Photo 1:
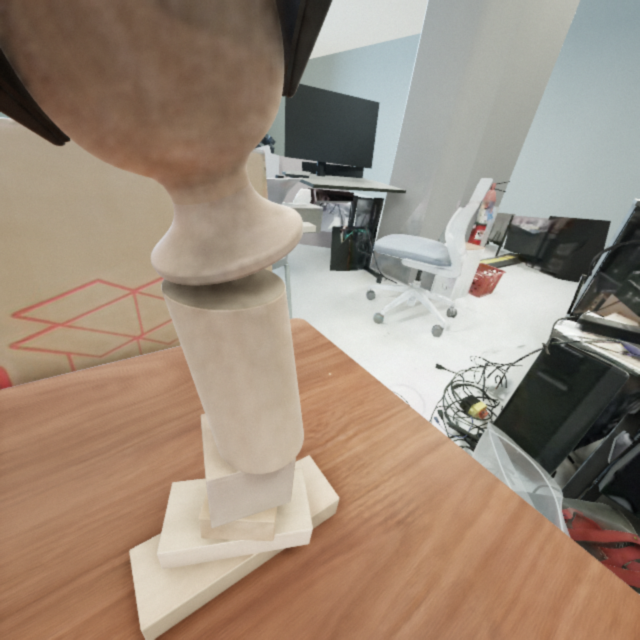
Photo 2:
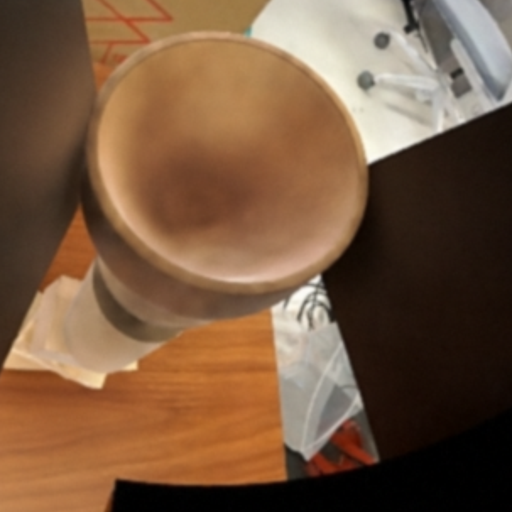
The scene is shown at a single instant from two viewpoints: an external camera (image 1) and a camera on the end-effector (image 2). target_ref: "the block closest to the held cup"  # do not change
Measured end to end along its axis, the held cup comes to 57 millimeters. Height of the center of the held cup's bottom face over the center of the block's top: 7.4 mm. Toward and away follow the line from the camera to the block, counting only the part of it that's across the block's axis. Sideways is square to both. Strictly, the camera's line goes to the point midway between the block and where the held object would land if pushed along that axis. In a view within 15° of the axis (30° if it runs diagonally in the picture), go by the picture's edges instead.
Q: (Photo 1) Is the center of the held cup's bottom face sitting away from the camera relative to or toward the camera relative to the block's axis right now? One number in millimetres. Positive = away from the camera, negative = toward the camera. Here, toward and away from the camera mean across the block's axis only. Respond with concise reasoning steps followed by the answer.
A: Photo 1: leading end at (232, 245), block at (227, 282)
Photo 2: leading end at (177, 249), block at (149, 283)
Let g be the gap along the axis, d the offset away from photo 1's camera, and s the offset to the right in photo 1
s ≈ 1.6 mm
In photo 1 it looks 10.3 mm out along the axis: 0.92 g + 0.4 d = 10.3
In photo 2 it looks -5.0 mm across the axis (down is positive): -0.7 d + 0.72 s = -5.0
Solving: g = 7.4 mm, d = 8.8 mm
Answer: 8.8
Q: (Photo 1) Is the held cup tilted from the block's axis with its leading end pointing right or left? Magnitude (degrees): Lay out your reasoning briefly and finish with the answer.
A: Leading end at (232, 245)
30 mm back along its center line: (185, 120)
If it were straight, that would be at (229, 118)
The difference has a component of 44.0 px left
At about 4.76 px/mm, that's 44.0 / 4.76 = 9.2 mm
Its rear end leans asin(9.2 / 30) = 18° that way, so its leading end points right
Answer: 18° right
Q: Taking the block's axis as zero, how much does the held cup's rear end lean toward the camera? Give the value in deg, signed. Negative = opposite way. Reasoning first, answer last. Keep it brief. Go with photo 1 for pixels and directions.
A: If it were straight, the held cup would be seen about 73° from end-on
It's seen about 67° from end-on
Its rear end leans 73 - 67 = 6° toward the camera, so its leading end points away from the camera
Answer: 6
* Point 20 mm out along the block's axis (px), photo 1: (224, 203)
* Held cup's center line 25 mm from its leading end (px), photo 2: (196, 217)
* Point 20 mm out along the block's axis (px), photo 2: (187, 266)
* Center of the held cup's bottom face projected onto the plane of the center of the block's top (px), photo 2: (164, 256)
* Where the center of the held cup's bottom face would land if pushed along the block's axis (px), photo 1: (232, 270)
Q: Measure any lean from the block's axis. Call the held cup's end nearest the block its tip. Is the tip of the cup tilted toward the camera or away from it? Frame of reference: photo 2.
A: away
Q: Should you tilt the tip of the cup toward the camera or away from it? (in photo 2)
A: toward
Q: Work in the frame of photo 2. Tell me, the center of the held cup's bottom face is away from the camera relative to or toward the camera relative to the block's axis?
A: Away
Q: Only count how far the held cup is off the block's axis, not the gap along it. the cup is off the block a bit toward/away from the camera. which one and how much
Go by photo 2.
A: away, 7.5 mm
